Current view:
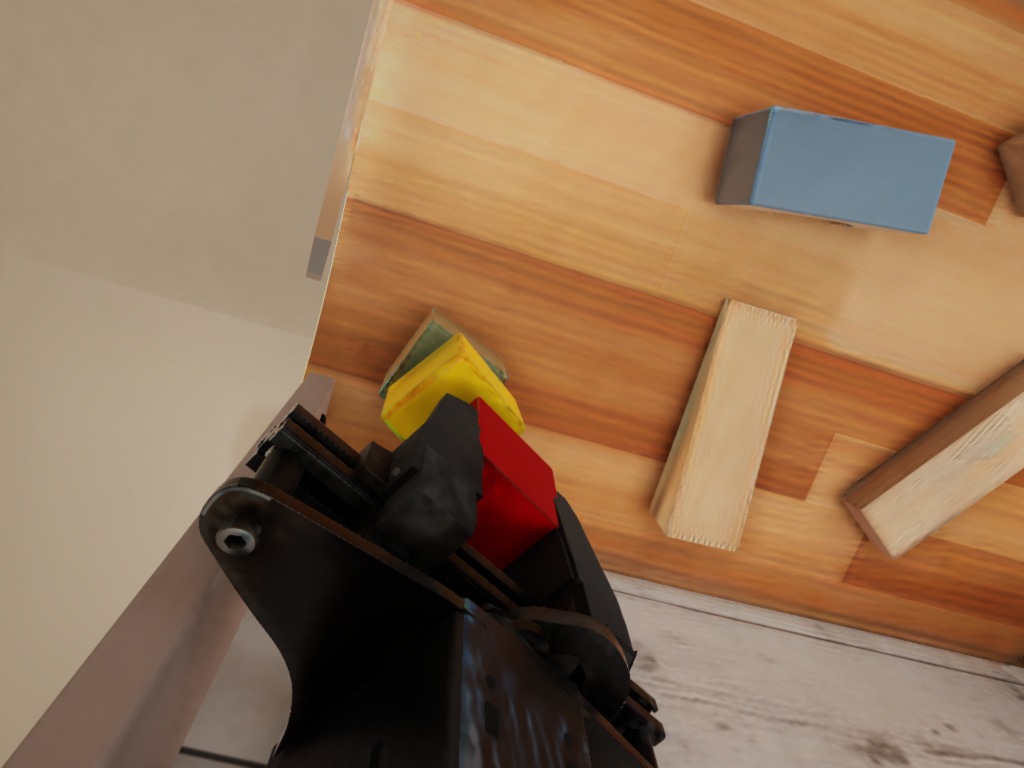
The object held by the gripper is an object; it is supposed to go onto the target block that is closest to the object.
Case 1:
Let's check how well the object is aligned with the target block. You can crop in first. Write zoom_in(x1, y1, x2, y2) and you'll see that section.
zoom_in(280, 220, 670, 610)
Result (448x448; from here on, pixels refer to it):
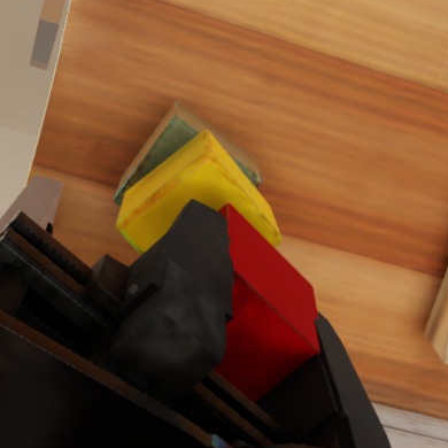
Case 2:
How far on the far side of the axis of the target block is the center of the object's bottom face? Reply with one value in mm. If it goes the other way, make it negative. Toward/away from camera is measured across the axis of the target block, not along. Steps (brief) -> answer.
Leading end at (226, 280), target block at (200, 234)
Gap along the axis ≈ 7.5 mm
Pushed straight on, it lands at (224, 268)
Its miss has a component of 36.8 px further from the camera
Scale that way ≈ 3.94 px/mm
Offset = 36.8 / 3.94 = 9.3 mm
Final answer: 9.3
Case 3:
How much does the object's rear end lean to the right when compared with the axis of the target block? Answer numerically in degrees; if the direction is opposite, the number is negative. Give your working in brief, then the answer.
Leading end at (226, 280)
10 mm back along its center line: (225, 303)
If it were straight, that would be at (228, 298)
The difference has a component of 3.7 px to the left
At about 4.58 px/mm, that's 3.7 / 4.58 = 0.8 mm
Its rear end leans asin(0.8 / 10) = 5° that way, so its leading end points to the right
Final answer: -5
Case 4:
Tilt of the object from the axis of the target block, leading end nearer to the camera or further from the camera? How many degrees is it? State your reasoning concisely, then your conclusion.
If it were straight, the object would be seen about 22° from end-on
It's seen about 30° from end-on
Its rear end leans 30 - 22 = 8° further from the camera, so its leading end points nearer to the camera
Final answer: 8 deg nearer
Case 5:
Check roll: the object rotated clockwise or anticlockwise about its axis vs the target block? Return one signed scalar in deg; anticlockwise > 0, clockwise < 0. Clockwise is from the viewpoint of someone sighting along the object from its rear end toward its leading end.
5
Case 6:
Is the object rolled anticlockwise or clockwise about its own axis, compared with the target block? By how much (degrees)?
5 deg anticlockwise
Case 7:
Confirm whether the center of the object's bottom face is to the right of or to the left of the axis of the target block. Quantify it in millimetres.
4.9 mm right
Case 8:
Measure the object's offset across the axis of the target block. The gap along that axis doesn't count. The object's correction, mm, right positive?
-4.9 mm
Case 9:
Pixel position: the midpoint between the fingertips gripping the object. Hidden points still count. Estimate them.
(229, 301)
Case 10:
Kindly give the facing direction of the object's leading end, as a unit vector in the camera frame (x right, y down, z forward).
[-0.03, -0.38, 0.92]
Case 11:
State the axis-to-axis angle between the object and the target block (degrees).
8
